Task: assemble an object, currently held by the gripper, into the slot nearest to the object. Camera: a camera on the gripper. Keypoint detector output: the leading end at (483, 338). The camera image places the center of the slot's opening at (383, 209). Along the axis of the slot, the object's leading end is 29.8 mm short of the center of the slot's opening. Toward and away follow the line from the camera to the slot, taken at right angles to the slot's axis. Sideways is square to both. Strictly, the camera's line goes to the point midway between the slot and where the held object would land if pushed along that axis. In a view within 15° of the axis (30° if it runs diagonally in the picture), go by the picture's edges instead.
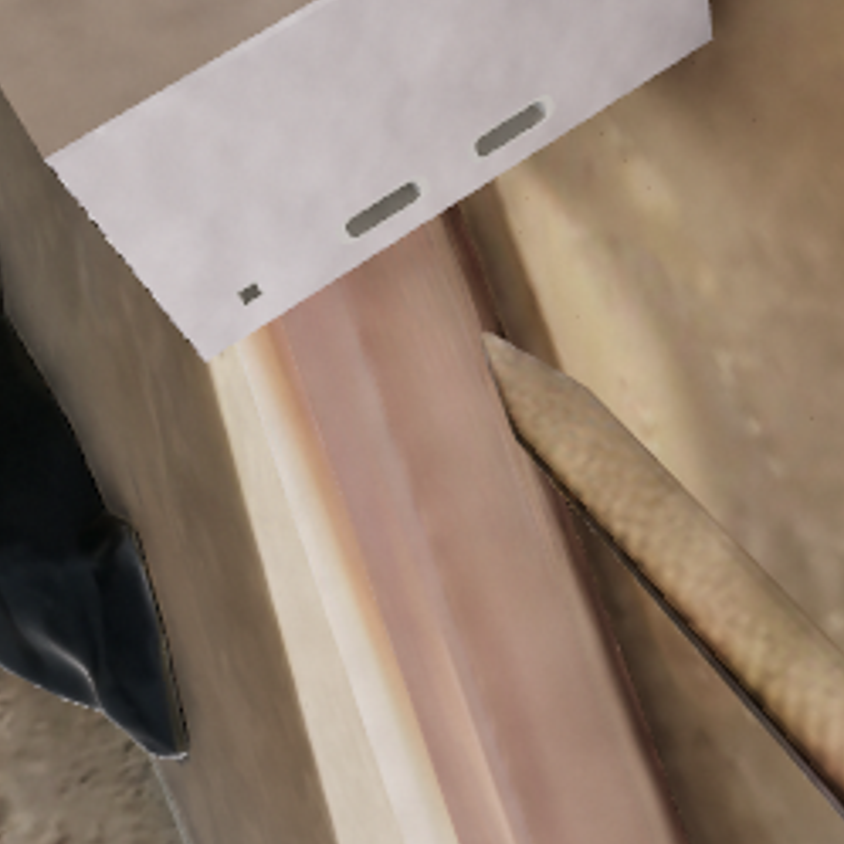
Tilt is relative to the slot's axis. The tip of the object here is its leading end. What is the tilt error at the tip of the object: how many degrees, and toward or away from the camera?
3° toward the camera

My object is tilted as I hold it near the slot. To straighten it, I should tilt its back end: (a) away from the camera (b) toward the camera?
b
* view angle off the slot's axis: 48°
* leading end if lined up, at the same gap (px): (499, 350)

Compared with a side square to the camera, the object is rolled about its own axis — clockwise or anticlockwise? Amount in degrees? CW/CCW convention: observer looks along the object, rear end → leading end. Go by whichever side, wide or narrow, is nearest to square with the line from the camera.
clockwise, 25°

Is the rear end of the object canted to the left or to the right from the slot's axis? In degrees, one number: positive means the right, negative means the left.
3

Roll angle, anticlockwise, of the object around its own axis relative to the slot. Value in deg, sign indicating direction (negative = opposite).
-14

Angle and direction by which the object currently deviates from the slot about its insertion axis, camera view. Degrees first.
14° clockwise
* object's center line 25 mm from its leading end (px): (612, 479)
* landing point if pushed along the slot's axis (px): (366, 195)

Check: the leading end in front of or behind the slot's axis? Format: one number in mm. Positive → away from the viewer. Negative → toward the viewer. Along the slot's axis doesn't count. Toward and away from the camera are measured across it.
-4
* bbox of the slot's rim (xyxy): [345, 182, 420, 237]
